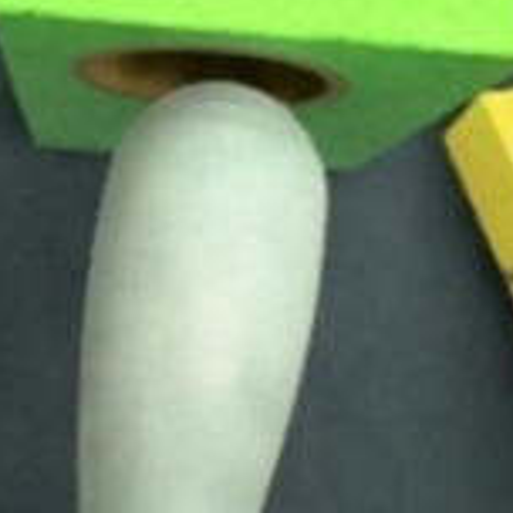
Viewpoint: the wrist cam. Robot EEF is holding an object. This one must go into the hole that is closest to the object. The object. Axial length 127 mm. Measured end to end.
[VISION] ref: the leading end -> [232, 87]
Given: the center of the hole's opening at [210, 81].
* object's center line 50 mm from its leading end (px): [175, 456]
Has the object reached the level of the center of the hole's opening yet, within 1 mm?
yes
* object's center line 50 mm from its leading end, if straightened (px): [212, 459]
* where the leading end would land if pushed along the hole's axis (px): [233, 83]
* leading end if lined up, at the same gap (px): [210, 85]
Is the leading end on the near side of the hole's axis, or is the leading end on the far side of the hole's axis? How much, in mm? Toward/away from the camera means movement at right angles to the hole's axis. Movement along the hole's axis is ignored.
Unclear from this view: probably between 6 mm to the near side and 4 mm to the far side. A closer look or another angle would help.
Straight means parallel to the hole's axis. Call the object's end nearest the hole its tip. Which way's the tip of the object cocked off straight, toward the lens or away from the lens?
Away
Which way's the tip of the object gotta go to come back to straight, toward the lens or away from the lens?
Toward
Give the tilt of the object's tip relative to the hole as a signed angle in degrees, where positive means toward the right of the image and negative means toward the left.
+6°
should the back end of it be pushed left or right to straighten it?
right
